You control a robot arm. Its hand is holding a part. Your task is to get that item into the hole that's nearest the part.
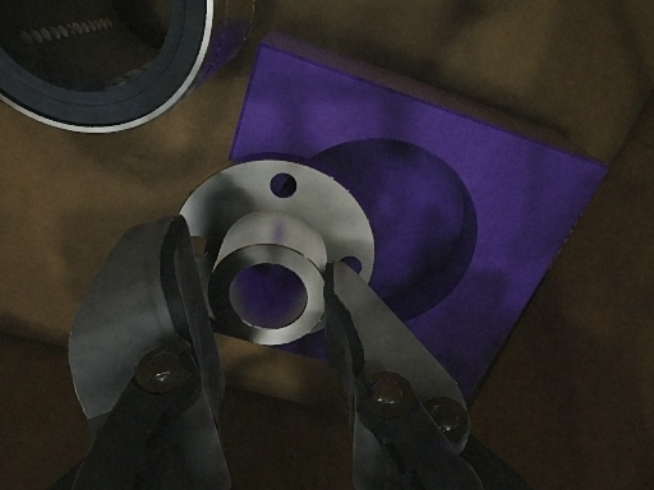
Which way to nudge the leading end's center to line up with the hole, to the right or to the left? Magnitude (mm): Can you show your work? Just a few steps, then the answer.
Leading end at [275, 246], hole at [371, 241]
Gap along the axis ≈ 1.2 mm
Pushed straight in, it lands at [275, 244]
Its miss has a component of 95.7 px to the left
Scale that way ≈ 3.53 px/mm
Offset = 95.7 / 3.53 = 27.1 mm
Answer: Right, 27.1 mm
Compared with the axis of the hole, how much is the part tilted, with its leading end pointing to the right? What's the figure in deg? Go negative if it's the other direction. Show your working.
Leading end at [275, 246]
20 mm back along its center line: [270, 283]
If it were straight, that would be at [269, 283]
The difference has a component of 0.7 px to the right
At about 4.06 px/mm, that's 0.7 / 4.06 = 0.2 mm
Its tail end leans asin(0.2 / 20) = 1° that way, so its leading end points to the left
Answer: -1
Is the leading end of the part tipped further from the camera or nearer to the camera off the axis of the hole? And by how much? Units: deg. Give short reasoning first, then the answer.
If it were straight, the part would be seen about 27° from end-on
It's seen about 27° from end-on
Its tail end leans 27 - 27 = 0°
Answer: 0°
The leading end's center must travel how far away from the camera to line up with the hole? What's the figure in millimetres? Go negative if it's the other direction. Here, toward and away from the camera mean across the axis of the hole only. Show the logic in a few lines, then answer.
Leading end at [275, 246], hole at [371, 241]
Gap along the axis ≈ 1.2 mm
Pushed straight in, it lands at [275, 244]
Its miss has a component of 1.9 px further from the camera
Scale that way ≈ 3.15 px/mm
Offset = 1.9 / 3.15 = 0.6 mm
Answer: -0.6
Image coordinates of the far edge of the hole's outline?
[368, 327]
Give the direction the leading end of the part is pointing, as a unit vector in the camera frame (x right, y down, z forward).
[-0.02, -0.45, 0.89]
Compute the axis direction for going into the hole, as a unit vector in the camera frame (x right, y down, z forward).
[-0.01, -0.45, 0.89]
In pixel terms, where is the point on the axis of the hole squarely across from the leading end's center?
[372, 243]
